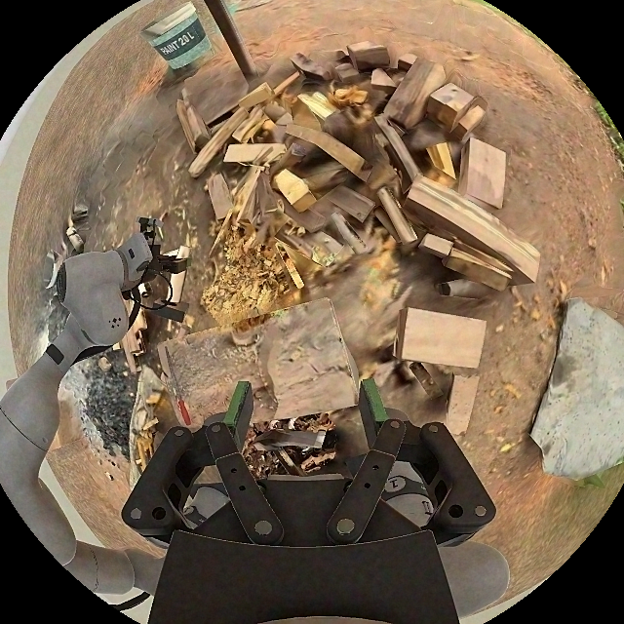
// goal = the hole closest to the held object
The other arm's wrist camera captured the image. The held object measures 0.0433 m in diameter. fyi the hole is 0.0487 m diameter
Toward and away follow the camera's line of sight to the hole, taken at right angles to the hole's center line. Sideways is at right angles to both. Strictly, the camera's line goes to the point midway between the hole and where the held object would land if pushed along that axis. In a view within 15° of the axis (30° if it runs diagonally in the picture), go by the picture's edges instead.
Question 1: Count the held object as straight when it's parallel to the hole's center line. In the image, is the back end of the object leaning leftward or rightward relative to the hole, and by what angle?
Leftward, 4°
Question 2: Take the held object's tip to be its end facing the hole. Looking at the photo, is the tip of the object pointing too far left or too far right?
It's pointing too far right.
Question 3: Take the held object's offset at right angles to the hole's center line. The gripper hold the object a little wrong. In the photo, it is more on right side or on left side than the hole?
Right side
